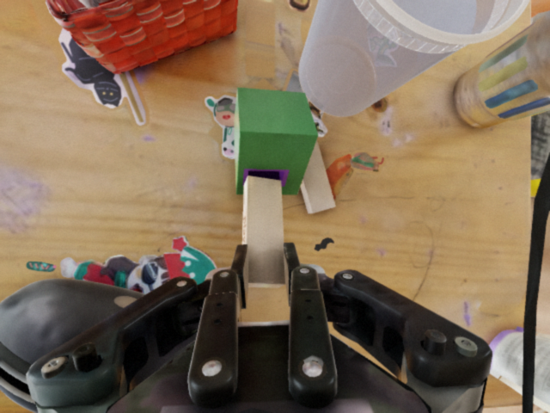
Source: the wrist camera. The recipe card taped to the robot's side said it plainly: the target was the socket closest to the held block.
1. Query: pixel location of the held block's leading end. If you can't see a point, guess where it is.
(262, 182)
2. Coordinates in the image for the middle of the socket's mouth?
(265, 178)
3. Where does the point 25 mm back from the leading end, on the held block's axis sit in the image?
(262, 213)
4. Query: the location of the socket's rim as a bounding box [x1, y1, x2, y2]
[247, 170, 284, 184]
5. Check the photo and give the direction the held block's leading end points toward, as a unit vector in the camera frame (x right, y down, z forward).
[-0.03, -0.90, 0.44]
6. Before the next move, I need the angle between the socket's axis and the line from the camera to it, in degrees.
48.7
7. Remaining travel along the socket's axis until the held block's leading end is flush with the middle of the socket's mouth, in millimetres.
4.3 mm
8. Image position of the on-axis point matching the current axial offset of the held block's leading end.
(266, 182)
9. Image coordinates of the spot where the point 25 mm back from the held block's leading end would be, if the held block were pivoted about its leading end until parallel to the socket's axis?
(265, 210)
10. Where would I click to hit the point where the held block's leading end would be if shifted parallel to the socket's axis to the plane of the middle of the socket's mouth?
(261, 178)
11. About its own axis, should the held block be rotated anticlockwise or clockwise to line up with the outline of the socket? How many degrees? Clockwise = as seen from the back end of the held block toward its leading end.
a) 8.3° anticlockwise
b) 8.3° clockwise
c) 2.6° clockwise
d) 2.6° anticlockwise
a
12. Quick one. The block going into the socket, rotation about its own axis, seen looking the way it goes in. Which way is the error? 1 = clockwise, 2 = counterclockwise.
1
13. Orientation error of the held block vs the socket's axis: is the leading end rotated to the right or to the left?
Right
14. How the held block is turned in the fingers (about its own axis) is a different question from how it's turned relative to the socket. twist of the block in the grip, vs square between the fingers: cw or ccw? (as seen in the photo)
cw
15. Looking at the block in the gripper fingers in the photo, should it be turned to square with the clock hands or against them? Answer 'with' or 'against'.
against
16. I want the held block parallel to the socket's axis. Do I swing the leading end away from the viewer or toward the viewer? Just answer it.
Away
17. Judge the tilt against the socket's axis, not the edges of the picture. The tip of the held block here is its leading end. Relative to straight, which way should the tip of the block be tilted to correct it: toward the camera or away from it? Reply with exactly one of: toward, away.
away
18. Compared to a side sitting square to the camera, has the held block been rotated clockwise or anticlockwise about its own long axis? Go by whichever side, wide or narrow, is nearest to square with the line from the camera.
Clockwise
